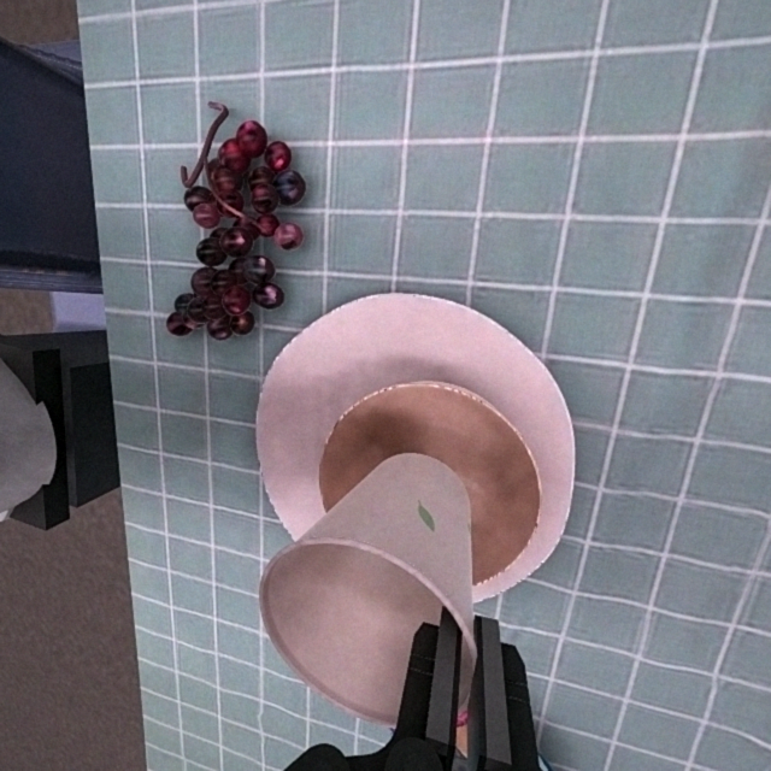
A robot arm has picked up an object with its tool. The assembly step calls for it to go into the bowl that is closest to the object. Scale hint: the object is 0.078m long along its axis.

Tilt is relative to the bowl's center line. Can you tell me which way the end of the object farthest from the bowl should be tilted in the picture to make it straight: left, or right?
Right

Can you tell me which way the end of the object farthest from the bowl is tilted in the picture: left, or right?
Left

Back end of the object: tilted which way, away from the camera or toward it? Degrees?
Away from the camera, 6°

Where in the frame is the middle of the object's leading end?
[418, 497]

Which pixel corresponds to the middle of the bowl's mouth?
[422, 492]

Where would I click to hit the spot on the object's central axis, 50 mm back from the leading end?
[386, 572]

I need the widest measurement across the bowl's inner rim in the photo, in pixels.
223 px

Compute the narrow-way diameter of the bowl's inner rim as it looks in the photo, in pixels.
196 px

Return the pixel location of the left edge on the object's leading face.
[372, 479]

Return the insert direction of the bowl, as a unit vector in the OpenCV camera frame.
[0.24, -0.20, 0.95]

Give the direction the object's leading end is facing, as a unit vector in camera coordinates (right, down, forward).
[0.32, -0.29, 0.90]

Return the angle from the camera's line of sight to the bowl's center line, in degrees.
29 degrees

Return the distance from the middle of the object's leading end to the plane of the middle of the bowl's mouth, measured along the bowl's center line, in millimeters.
7.0 mm

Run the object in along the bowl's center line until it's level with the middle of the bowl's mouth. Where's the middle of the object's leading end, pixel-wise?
[420, 491]
